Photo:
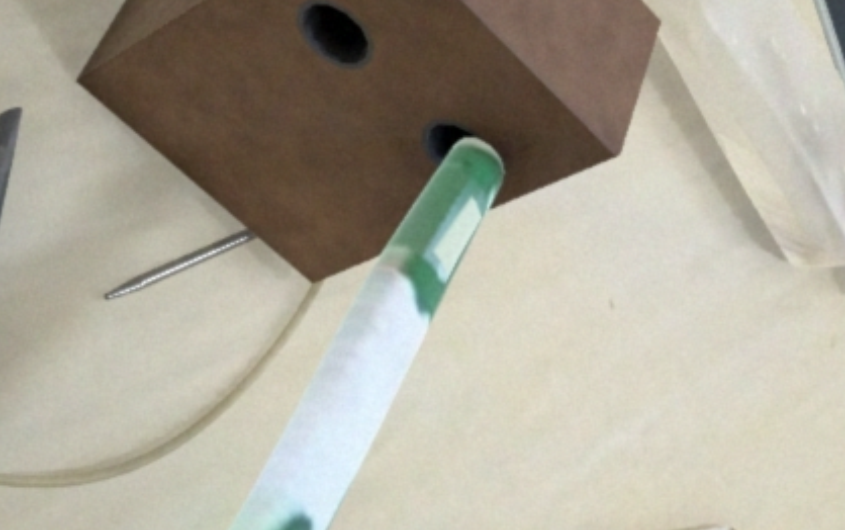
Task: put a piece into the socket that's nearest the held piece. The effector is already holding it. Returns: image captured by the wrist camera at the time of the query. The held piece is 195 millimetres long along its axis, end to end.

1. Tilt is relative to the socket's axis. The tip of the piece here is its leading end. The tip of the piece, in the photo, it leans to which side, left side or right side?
right

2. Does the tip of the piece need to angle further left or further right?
Further left

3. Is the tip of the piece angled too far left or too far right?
Too far right

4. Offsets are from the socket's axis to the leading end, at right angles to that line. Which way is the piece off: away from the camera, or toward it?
toward

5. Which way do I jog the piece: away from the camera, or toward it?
away

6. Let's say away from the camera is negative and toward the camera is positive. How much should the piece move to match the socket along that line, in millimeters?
-1 mm

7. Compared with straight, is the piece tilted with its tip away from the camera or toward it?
It's tilted with its tip away from the camera.

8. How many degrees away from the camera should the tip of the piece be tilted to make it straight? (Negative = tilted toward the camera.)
-10°

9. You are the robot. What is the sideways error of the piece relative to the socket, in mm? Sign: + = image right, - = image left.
+4 mm

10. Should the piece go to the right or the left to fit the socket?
It should go to the left.
